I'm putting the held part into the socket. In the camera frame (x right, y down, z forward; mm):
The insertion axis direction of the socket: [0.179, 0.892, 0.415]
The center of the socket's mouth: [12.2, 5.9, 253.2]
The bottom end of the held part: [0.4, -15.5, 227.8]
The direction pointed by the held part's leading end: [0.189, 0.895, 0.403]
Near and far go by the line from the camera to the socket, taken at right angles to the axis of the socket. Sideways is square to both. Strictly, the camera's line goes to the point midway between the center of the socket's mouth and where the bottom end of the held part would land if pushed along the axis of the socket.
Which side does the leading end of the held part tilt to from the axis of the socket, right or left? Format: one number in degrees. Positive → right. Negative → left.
1
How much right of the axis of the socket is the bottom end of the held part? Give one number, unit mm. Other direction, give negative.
-6.9
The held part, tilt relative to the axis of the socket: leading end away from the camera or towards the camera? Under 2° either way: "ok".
ok
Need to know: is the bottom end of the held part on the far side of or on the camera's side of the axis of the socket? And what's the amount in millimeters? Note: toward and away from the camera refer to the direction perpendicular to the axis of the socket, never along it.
camera's side, 13.7 mm
